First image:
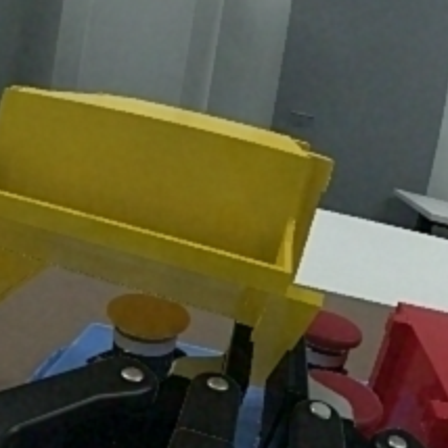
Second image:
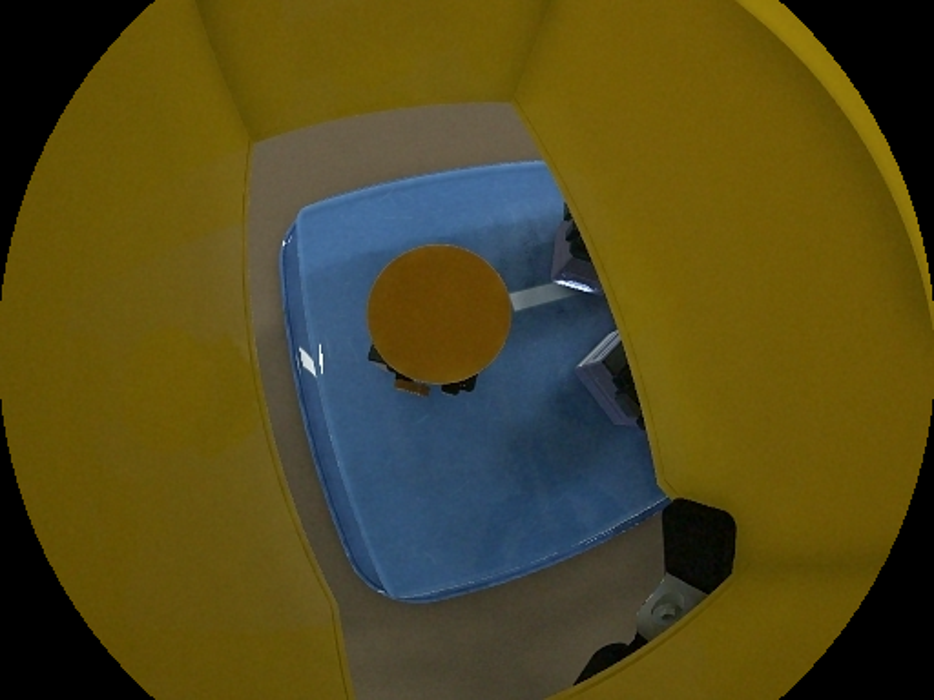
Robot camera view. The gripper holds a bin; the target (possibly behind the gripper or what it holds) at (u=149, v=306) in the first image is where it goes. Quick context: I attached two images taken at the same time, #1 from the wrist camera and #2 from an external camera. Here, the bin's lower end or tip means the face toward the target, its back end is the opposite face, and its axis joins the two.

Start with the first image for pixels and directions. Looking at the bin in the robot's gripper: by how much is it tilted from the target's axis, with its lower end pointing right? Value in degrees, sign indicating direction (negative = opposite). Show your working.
Lower end at (153, 278)
50 mm back along its center line: (177, 174)
If it were straight, that would be at (169, 172)
The difference has a component of 8.0 px right
At about 2.28 px/mm, that's 8.0 / 2.28 = 3.5 mm
Its back end leans asin(3.5 / 50) = 4° that way, so its lower end points left
=> -4
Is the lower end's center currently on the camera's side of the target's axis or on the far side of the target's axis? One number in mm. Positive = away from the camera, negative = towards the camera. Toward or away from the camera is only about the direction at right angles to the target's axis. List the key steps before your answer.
The first image: lower end at (153, 278), target at (149, 306)
The second image: lower end at (429, 268), target at (439, 306)
Let g be the gap along the axis, d the offset away from the first image's camera, and s the offset to the right in the first image
s ≈ 0.0 mm
In the first image it looks 13.4 mm out along the axis: 0.92 g + 0.4 d = 13.4
In the second image it looks 8.7 mm out along the axis: 0.3 g + 0.84 d + 0.46 s = 8.7
Solving: g = 11.9 mm, d = 6.1 mm
=> 6.1
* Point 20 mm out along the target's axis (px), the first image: (155, 266)
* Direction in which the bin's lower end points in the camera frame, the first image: [-0.22, 0.92, 0.32]
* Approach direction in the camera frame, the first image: [-0.15, 0.94, 0.31]
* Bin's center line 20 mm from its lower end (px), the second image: (436, 221)
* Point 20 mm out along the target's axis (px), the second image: (441, 277)
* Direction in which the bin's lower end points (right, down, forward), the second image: [-0.17, 0.18, 0.97]
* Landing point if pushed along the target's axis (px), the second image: (429, 286)
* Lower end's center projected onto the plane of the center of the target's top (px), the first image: (150, 301)
